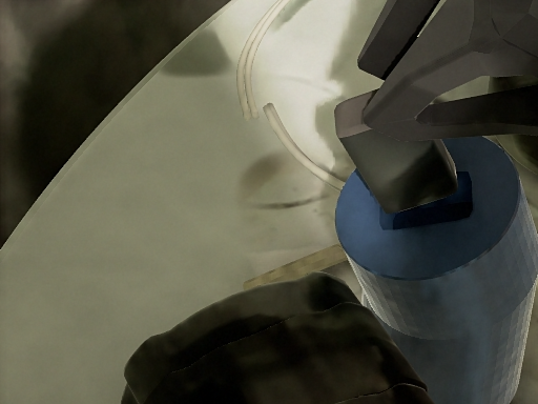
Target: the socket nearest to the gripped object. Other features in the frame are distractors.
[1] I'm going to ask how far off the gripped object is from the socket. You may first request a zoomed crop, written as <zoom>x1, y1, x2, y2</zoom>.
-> <zoom>370, 80, 530, 240</zoom>
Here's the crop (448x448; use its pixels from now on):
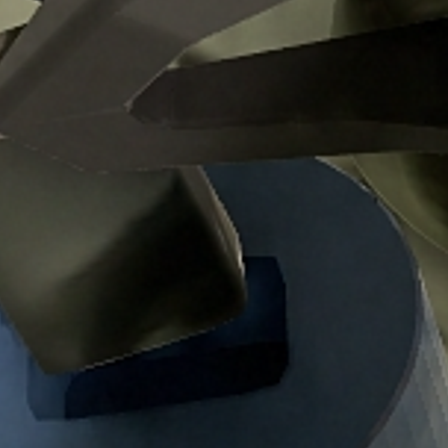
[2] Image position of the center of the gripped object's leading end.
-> x=141, y=307
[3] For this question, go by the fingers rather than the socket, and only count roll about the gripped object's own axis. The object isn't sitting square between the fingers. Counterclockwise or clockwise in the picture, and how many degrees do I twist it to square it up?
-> Clockwise, 11.1°
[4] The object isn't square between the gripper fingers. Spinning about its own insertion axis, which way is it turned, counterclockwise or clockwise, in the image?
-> counterclockwise
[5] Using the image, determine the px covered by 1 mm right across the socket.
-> 10.1
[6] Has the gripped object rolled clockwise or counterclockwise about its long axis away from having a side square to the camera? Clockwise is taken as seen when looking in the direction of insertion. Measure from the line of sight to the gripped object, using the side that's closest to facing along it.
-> clockwise
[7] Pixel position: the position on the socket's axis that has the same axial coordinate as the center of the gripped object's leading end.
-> x=144, y=308
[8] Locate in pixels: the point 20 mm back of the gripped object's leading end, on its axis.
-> x=69, y=183
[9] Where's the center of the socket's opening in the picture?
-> x=156, y=337
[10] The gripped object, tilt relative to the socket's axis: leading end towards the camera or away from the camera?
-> towards
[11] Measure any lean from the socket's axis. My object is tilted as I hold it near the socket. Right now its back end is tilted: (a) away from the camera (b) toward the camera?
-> a
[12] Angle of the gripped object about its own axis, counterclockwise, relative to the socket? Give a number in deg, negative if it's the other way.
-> 5.9
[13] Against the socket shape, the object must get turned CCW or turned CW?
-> CW
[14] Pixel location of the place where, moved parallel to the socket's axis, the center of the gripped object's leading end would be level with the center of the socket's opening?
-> x=153, y=337
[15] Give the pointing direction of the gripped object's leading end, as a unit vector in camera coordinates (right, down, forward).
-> [0.42, 0.59, 0.69]
